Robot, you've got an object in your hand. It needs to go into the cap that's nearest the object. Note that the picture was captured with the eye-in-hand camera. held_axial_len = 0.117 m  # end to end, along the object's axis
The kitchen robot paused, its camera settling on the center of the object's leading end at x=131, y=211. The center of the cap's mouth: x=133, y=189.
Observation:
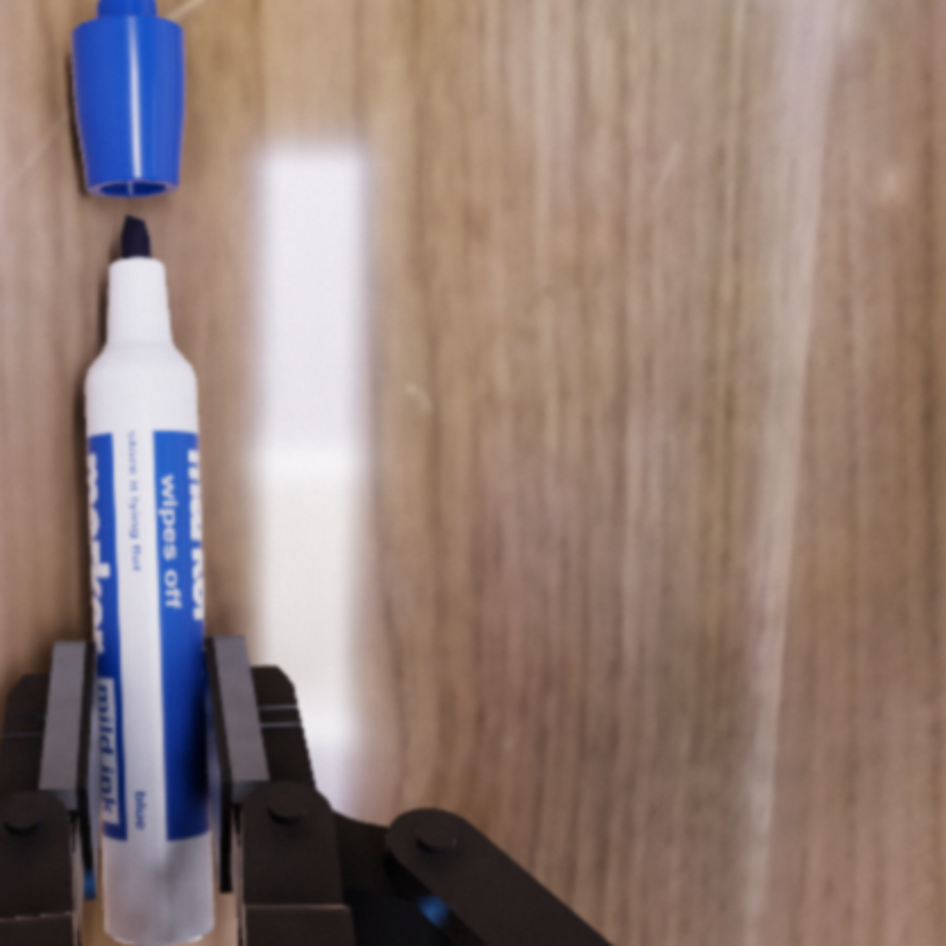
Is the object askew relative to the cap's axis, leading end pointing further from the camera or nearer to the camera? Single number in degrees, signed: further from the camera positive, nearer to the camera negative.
7.0
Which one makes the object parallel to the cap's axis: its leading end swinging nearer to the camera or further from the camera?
nearer
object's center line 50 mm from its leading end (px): x=141, y=521
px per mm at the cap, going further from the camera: 1.2
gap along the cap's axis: 0.004 m
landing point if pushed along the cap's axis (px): x=130, y=187
